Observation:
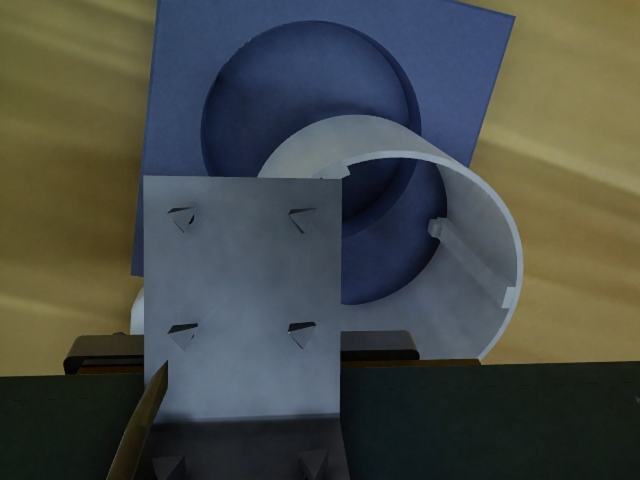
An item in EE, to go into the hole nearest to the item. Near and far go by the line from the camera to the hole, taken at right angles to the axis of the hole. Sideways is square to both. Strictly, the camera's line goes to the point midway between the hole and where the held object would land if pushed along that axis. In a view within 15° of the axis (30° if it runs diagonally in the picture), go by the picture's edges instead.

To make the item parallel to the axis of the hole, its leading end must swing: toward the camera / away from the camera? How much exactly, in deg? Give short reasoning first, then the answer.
If it were straight, the item would be seen about 21° from end-on
It's seen about 22° from end-on
Its rear end leans 22 - 21 = 1° away from the camera, so its leading end points toward the camera
Answer: 1° away
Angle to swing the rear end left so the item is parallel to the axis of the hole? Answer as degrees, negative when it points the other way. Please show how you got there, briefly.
Leading end at (351, 219)
50 mm back along its center line: (377, 273)
If it were straight, that would be at (379, 270)
The difference has a component of 3.4 px left
At about 3.21 px/mm, that's 3.4 / 3.21 = 1.1 mm
Its rear end leans asin(1.1 / 50) = 1° that way, so its leading end points right
Answer: -1
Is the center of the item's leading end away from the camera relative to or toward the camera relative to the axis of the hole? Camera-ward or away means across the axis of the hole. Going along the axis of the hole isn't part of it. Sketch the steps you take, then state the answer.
Leading end at (351, 219), hole at (313, 140)
Gap along the axis ≈ 2.7 mm
Pushed straight in, it lands at (350, 217)
Its miss has a component of 84.7 px away from the camera
Scale that way ≈ 2.45 px/mm
Offset = 84.7 / 2.45 = 34.6 mm
Answer: away
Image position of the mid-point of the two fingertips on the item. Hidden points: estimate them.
(253, 252)
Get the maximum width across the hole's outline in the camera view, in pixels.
224
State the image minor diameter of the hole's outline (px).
219
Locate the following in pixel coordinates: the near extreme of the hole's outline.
(254, 36)
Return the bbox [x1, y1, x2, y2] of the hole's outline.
[200, 20, 421, 243]
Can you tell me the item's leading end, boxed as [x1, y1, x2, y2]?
[248, 115, 451, 309]
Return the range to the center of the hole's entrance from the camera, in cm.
20.1 cm
